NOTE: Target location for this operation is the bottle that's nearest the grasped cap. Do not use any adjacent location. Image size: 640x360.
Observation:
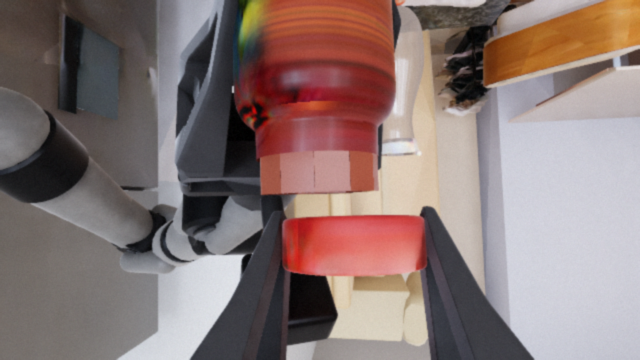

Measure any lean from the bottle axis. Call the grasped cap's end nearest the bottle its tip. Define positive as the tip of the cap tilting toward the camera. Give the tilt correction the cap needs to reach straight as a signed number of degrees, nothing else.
6
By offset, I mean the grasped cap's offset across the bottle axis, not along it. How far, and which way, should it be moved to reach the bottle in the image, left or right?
11.1 mm left
